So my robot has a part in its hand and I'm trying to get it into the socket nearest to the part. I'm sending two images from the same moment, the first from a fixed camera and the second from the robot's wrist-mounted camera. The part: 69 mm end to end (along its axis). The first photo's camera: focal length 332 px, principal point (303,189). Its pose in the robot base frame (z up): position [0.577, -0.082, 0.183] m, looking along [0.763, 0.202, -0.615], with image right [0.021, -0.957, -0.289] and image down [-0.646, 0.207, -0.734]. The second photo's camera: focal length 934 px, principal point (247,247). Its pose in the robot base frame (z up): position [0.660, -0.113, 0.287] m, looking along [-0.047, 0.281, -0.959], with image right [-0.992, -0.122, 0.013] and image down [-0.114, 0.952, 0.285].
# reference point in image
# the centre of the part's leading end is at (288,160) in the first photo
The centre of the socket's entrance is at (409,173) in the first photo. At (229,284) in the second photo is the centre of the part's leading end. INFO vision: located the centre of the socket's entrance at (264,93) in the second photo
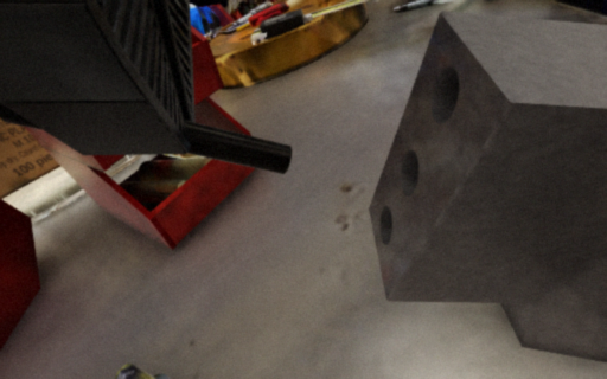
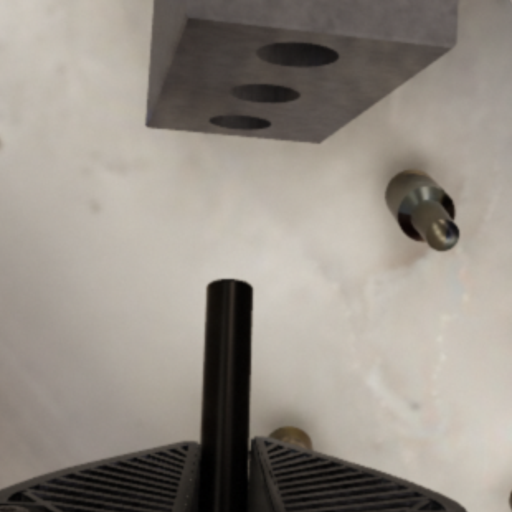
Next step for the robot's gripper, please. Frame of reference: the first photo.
Swing the part's tail end 10 deg down in the image and 9 deg away from the camera, pivoting on its leading end. Shift the part 2.0 mm down in the image and 3.7 mm towards the camera. Then push it straight in.

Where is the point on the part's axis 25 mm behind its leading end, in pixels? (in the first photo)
(198,139)

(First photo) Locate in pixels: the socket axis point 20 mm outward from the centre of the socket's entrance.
(339,170)

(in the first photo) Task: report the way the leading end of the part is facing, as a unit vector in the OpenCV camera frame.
[0.95, 0.20, 0.23]

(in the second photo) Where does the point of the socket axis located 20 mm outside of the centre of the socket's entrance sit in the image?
(258,205)

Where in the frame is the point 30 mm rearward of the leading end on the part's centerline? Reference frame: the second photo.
(223,460)

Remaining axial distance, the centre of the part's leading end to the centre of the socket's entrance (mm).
34.2 mm

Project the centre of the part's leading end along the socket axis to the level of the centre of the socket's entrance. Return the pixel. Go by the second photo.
(241,92)

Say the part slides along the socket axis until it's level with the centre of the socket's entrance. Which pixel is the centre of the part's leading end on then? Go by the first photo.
(404,165)

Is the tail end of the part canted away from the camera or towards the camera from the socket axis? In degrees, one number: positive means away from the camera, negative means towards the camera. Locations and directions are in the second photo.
-13

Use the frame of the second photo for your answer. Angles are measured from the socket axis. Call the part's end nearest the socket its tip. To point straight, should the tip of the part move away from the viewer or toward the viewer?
toward
